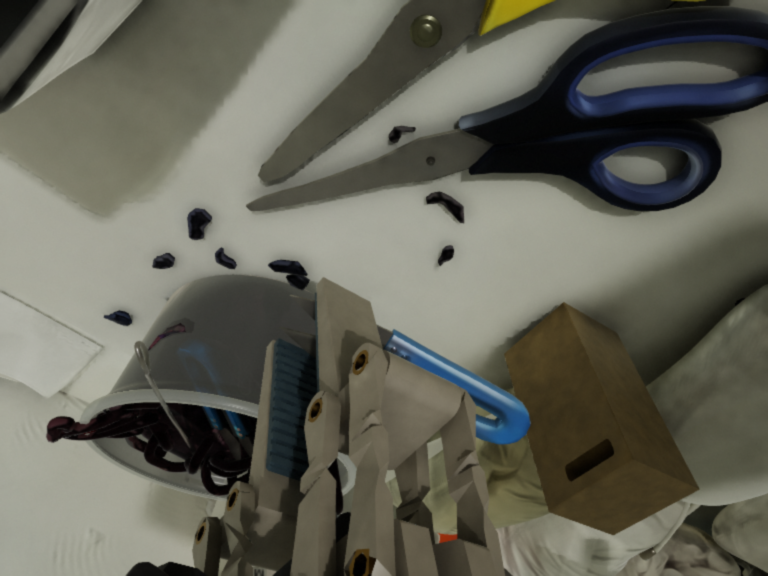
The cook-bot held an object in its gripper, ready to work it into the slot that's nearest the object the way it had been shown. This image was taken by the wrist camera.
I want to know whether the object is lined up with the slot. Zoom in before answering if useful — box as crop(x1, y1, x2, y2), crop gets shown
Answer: crop(460, 370, 660, 570)
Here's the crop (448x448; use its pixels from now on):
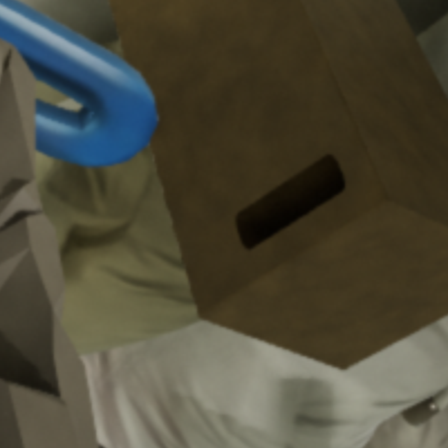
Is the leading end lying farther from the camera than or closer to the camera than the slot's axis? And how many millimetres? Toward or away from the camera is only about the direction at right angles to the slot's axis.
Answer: Farther, 3.0 mm
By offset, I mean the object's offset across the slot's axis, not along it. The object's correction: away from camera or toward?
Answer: Toward the camera.
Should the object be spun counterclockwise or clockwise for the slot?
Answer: Clockwise
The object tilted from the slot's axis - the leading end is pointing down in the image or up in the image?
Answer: Down
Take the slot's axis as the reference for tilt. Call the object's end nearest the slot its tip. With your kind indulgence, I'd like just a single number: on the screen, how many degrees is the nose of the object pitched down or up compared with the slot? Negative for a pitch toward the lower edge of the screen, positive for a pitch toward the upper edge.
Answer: -4°
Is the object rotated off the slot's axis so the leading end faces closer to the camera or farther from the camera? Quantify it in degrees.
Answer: Closer, 10°
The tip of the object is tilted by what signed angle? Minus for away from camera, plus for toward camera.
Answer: +10°
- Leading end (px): [144, 139]
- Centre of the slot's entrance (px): [288, 202]
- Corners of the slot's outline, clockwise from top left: [232, 216], [332, 150], [348, 187], [244, 253]
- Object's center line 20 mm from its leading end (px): [53, 91]
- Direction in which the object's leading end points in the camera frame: [0.85, 0.47, 0.21]
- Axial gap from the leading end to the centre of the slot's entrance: 34.5 mm
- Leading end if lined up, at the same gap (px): [155, 145]
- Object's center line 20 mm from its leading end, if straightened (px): [60, 102]
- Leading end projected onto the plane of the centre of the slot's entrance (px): [276, 196]
